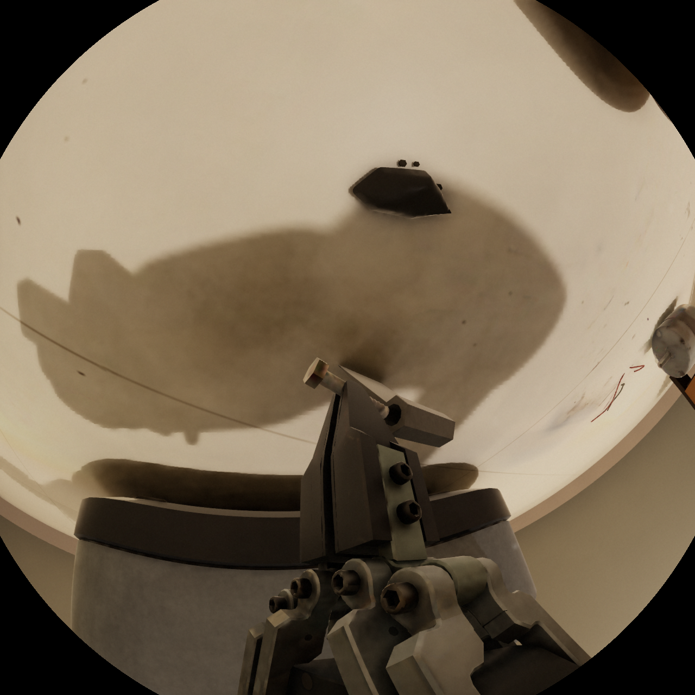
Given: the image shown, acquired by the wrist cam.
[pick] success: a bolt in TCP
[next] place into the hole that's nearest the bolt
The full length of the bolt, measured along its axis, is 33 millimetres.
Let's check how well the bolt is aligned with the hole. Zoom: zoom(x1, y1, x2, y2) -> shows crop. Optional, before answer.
zoom(320, 350, 420, 450)
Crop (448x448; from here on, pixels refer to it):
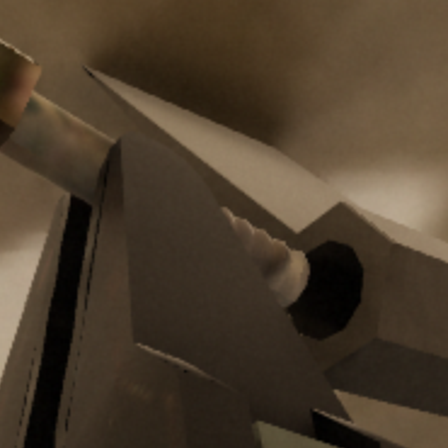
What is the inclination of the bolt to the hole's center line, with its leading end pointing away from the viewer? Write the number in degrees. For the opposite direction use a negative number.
-12.0
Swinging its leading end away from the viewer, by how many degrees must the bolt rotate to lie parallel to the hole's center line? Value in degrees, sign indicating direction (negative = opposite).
+12.0
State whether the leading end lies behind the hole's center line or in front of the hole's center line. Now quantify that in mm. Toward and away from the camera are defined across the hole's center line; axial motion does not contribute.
behind, 0.1 mm
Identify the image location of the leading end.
(291, 283)
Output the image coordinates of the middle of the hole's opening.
(324, 290)
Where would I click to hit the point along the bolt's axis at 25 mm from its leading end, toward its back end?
(50, 143)
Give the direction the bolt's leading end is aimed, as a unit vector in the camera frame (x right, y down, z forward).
[0.81, 0.52, 0.27]
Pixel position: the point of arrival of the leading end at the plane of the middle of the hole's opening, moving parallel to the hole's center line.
(323, 293)
